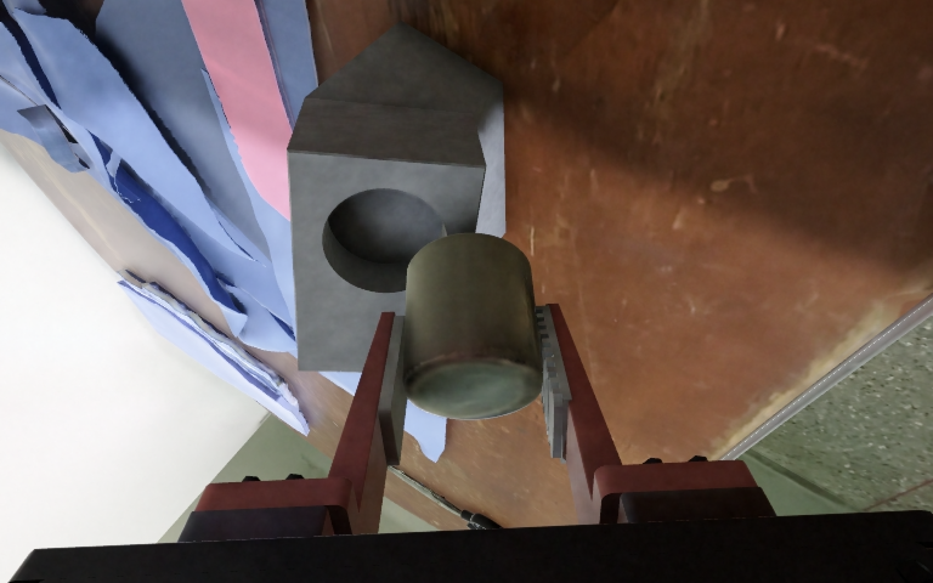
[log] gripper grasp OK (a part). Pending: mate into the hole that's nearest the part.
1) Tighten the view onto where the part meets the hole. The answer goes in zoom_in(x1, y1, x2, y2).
zoom_in(270, 120, 700, 550)
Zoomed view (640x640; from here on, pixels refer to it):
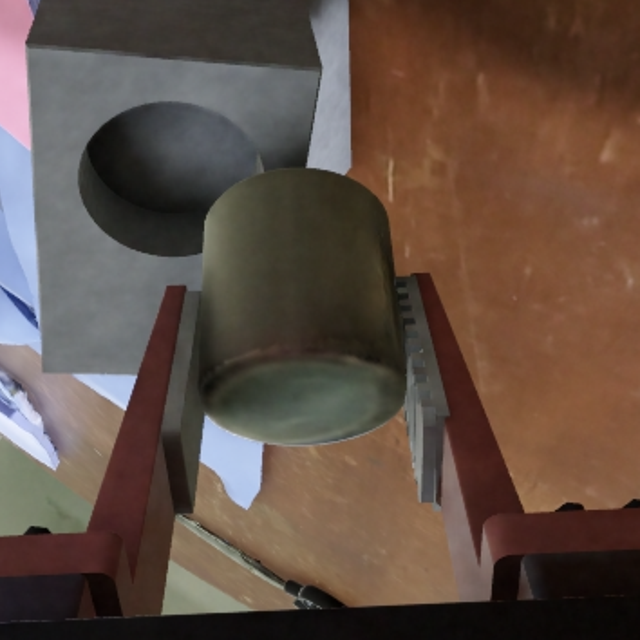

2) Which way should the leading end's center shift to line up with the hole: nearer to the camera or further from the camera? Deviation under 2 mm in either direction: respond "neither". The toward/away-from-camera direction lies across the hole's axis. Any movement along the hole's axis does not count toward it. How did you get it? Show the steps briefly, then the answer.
Leading end at [296, 226], hole at [172, 184]
Gap along the axis ≈ 9.5 mm
Pushed straight in, it lands at [292, 200]
Its miss has a component of 24.5 px further from the camera
Scale that way ≈ 3.91 px/mm
Offset = 24.5 / 3.91 = 6.3 mm
Answer: Nearer

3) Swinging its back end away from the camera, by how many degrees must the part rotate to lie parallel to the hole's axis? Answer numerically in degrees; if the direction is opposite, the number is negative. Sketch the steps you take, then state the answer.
Leading end at [296, 226]
30 mm back along its center line: [301, 350]
If it were straight, that would be at [312, 323]
The difference has a component of 30.3 px further from the camera
At about 3.97 px/mm, that's 30.3 / 3.97 = 7.6 mm
Its back end leans asin(7.6 / 30) = 15° that way, so its leading end points nearer to the camera
Answer: -15

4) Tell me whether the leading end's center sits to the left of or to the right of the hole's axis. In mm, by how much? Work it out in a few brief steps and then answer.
Leading end at [296, 226], hole at [172, 184]
Gap along the axis ≈ 9.5 mm
Pushed straight in, it lands at [292, 200]
Its miss has a component of 118.6 px to the right
Scale that way ≈ 4.7 px/mm
Offset = 118.6 / 4.7 = 25.2 mm
Answer: 25.2 mm right
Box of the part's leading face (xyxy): [204, 163, 387, 280]
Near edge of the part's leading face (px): [295, 163]
